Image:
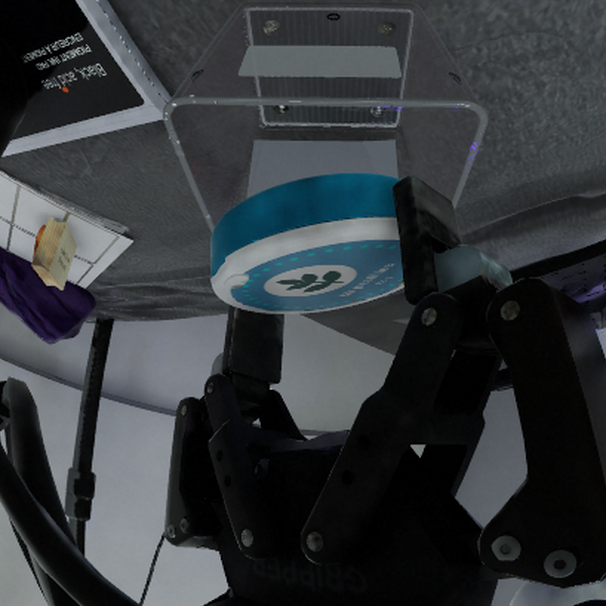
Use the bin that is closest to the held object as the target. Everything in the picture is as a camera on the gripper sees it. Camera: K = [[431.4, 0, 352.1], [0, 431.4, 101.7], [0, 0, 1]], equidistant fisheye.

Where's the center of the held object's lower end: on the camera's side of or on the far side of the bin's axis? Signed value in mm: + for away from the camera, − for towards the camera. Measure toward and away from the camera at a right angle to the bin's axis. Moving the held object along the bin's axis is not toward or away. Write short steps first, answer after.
Leading end at (321, 228), bin at (325, 200)
Gap along the axis ≈ 12.1 mm
Pushed straight in, it lands at (322, 199)
Its miss has a component of 0.7 px towards the camera
Scale that way ≈ 1.48 px/mm
Offset = 0.7 / 1.48 = 0.5 mm
=> -0.5

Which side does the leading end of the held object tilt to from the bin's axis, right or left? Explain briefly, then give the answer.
Leading end at (321, 228)
20 mm back along its center line: (332, 281)
If it were straight, that would be at (320, 280)
The difference has a component of 12.3 px right
At about 3.07 px/mm, that's 12.3 / 3.07 = 4.0 mm
Its back end leans asin(4.0 / 20) = 12° that way, so its leading end points left
=> Left

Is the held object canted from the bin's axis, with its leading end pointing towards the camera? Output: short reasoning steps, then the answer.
Leading end at (321, 228)
20 mm back along its center line: (332, 281)
If it were straight, that would be at (320, 280)
The difference has a component of 1.6 px away from the camera
At about 1.14 px/mm, that's 1.6 / 1.14 = 1.4 mm
Its back end leans asin(1.4 / 20) = 4° that way, so its leading end points towards the camera
=> Yes
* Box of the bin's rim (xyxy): [162, 104, 487, 255]
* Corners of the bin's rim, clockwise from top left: (162, 104), (487, 108), (431, 255), (224, 252)
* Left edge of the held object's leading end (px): (215, 241)
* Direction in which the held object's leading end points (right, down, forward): [-0.21, -0.73, 0.65]
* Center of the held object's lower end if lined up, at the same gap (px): (324, 229)
